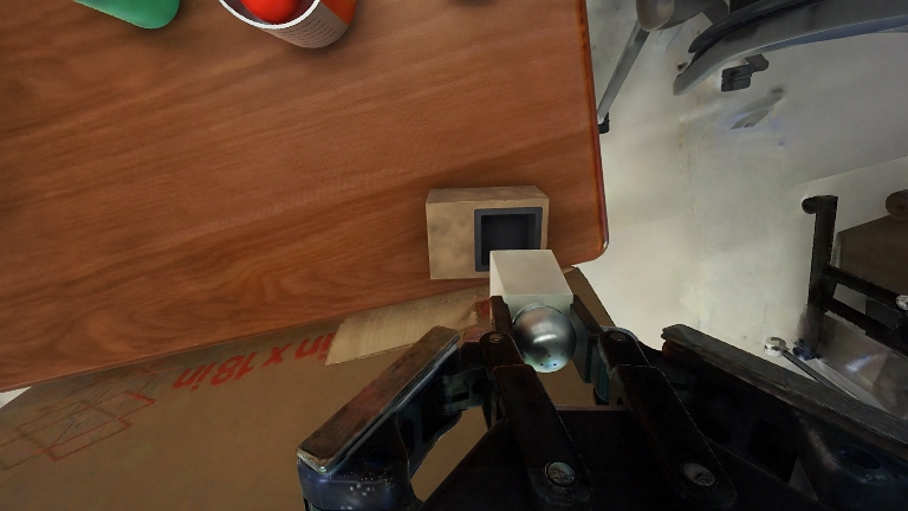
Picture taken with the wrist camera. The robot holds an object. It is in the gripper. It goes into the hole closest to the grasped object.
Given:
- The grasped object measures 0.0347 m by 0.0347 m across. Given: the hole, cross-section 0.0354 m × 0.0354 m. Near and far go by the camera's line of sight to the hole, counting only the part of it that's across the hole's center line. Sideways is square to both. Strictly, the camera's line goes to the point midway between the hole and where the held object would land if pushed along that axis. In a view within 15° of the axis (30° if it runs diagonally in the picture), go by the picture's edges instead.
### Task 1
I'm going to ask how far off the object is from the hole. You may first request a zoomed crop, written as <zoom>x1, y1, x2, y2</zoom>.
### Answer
<zoom>380, 100, 670, 390</zoom>
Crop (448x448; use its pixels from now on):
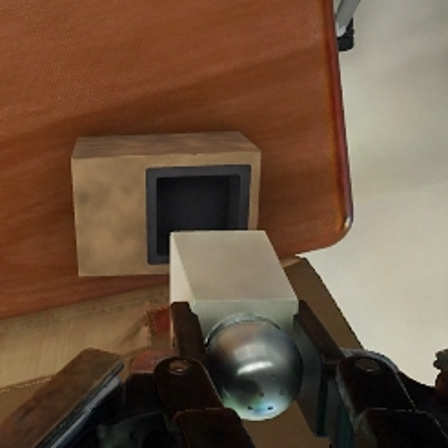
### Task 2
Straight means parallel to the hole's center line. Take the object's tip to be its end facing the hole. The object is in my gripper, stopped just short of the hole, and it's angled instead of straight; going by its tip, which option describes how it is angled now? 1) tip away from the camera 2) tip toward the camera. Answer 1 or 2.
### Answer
1
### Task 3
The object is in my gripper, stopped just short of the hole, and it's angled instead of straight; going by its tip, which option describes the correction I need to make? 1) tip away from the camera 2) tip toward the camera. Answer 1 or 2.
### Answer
2
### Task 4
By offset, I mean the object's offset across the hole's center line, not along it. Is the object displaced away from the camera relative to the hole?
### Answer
Yes
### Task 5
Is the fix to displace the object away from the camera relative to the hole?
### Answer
No
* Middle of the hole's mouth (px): [197, 216]
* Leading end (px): [216, 274]
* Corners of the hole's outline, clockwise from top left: [155, 177], [240, 174], [237, 252], [156, 255]
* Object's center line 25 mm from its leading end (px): [226, 301]
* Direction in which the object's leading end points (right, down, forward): [0.04, -0.30, 0.95]
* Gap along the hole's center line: 34.7 mm
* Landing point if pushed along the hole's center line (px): [202, 240]
